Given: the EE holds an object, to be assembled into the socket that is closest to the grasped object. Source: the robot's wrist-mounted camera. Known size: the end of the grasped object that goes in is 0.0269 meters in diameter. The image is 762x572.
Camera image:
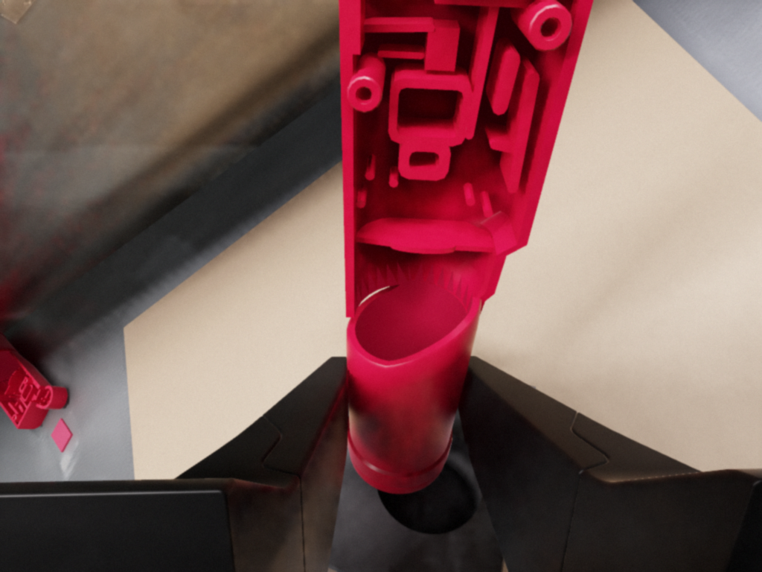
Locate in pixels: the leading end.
(397, 447)

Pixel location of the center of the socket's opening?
(429, 476)

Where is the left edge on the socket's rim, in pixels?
(376, 469)

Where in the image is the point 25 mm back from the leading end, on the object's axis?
(403, 389)

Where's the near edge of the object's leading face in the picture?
(391, 494)

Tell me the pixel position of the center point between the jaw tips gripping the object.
(395, 377)

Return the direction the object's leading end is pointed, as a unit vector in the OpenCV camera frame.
[-0.03, 0.76, 0.65]

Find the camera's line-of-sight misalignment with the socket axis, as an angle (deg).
24

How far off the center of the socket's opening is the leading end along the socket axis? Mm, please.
5 mm

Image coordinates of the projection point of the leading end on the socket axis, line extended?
(430, 467)

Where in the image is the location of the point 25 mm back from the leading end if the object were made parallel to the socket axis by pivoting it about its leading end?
(399, 395)

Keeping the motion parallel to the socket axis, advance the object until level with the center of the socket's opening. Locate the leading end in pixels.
(397, 455)

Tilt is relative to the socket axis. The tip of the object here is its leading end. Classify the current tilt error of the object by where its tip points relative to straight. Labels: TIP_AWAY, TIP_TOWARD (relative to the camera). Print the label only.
TIP_TOWARD

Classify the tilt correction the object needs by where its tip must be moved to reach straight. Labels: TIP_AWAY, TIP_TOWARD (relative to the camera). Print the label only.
TIP_AWAY

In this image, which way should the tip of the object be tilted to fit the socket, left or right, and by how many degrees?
Right, 2 degrees

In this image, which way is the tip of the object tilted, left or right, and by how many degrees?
Left, 2 degrees

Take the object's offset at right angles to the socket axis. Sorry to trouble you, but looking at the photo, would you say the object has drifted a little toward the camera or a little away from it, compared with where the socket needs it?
away

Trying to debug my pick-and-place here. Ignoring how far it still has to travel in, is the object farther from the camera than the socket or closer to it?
Farther
